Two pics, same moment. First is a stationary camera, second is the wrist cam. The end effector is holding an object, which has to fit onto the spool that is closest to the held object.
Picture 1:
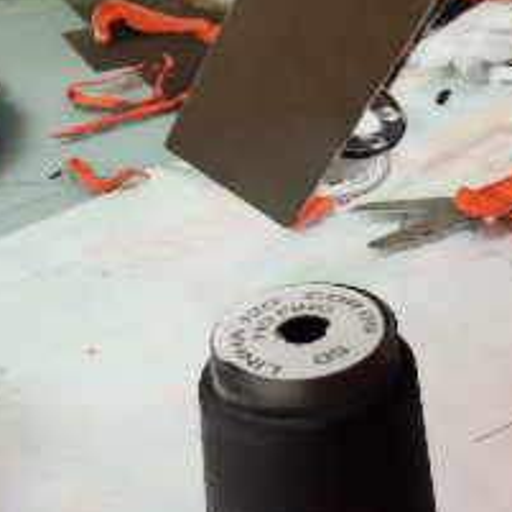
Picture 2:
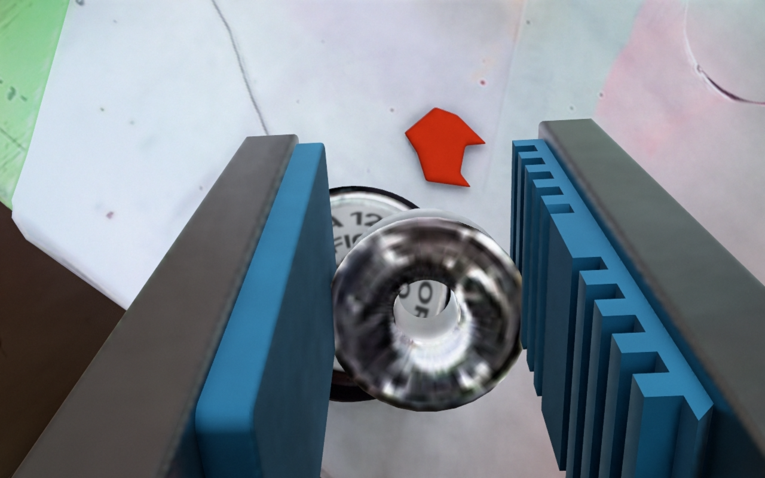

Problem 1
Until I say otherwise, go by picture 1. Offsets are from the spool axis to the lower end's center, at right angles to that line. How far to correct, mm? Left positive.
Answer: 6.2 mm
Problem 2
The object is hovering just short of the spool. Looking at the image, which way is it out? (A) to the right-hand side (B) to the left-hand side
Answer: A
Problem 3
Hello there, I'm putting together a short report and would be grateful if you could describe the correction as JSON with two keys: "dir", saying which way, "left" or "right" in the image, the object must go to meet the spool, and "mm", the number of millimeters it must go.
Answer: {"dir": "left", "mm": 6.2}
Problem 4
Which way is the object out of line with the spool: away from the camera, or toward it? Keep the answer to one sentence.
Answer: It is out of line away from the camera.
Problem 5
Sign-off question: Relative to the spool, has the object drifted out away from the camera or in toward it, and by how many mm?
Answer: Out away from the camera, 5.0 mm
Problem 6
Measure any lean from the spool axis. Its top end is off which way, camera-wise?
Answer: Toward the camera.
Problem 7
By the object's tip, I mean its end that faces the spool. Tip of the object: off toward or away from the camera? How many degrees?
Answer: Away, 15°
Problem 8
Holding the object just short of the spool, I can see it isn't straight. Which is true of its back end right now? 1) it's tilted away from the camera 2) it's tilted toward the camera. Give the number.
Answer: 2
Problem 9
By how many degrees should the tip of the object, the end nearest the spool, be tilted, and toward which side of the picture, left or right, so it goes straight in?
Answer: 15° to the right
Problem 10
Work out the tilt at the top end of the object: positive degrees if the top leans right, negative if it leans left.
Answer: +15°
